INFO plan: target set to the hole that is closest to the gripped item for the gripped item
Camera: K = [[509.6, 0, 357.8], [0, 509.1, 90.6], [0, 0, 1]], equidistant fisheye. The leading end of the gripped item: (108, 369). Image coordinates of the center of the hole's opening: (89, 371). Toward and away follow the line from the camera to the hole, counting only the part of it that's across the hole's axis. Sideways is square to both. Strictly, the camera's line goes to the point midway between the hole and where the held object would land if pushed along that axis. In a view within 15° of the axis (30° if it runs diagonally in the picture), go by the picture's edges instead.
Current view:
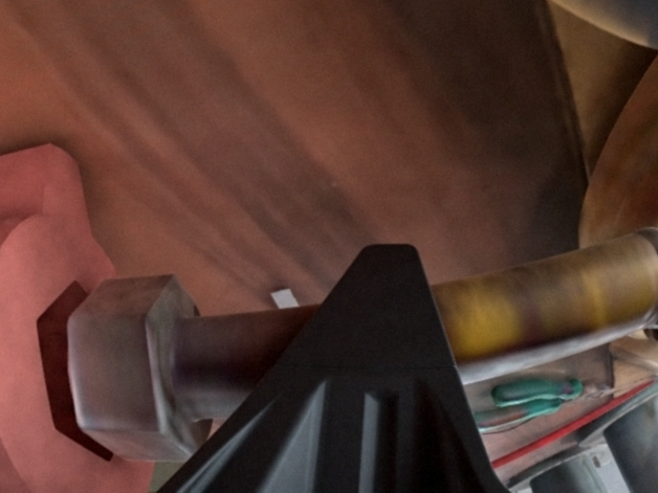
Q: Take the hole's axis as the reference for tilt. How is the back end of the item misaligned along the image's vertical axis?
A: Tilted down
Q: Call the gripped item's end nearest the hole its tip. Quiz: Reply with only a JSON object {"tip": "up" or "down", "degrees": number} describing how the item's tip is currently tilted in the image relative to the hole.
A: {"tip": "up", "degrees": 6}
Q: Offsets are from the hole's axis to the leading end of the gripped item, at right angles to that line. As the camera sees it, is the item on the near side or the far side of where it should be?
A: the near side
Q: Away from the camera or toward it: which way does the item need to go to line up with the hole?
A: away
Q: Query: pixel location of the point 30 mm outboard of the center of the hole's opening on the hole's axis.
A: (207, 356)
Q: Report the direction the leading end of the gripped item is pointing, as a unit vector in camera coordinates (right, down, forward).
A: [-0.99, 0.15, -0.07]
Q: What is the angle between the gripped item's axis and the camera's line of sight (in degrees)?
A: 62
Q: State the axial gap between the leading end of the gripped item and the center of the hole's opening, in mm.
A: 6.4
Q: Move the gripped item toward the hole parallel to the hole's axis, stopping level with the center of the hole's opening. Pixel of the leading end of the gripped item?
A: (85, 372)
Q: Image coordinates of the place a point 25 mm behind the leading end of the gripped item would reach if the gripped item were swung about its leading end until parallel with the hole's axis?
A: (211, 356)
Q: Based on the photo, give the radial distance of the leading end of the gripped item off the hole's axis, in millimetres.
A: 2.0
